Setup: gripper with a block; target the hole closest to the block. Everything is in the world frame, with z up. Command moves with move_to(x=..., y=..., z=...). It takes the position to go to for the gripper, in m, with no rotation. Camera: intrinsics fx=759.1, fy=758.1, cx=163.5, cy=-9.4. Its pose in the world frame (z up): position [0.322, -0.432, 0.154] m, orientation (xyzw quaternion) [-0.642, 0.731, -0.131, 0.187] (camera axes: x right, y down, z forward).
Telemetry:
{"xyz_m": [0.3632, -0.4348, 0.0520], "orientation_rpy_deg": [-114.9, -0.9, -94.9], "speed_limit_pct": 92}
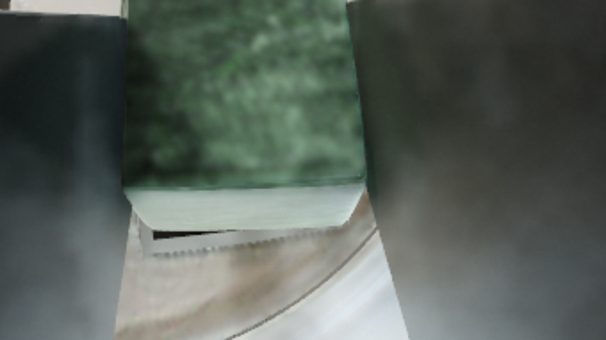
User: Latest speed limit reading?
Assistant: 92%
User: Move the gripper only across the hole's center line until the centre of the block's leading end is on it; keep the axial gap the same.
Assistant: move_to(x=0.3663, y=-0.4330, z=0.0520)
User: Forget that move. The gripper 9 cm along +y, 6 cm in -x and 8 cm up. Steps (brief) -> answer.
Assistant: Now at [0.3632, -0.4348, 0.0520]
Move by [-0.0600, 0.0900, 0.0800]
x: 0.3632 - 0.0600 = 0.3032
y: -0.4348 + 0.0900 = -0.3448
z: 0.0520 + 0.0800 = 0.1320
=> move_to(x=0.3032, y=-0.3448, z=0.1320)
